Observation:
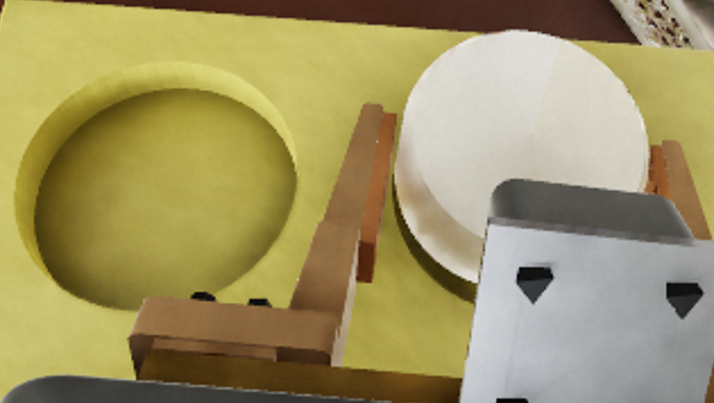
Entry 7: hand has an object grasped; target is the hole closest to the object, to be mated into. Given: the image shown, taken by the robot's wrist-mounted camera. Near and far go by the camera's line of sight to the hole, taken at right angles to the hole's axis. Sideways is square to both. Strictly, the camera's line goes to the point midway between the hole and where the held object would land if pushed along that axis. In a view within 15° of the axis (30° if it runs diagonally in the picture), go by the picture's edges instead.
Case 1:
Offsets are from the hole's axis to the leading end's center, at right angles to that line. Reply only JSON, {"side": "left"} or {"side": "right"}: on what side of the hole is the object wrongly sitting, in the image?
{"side": "left"}
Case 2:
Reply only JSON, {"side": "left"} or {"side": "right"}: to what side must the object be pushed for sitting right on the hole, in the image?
{"side": "right"}
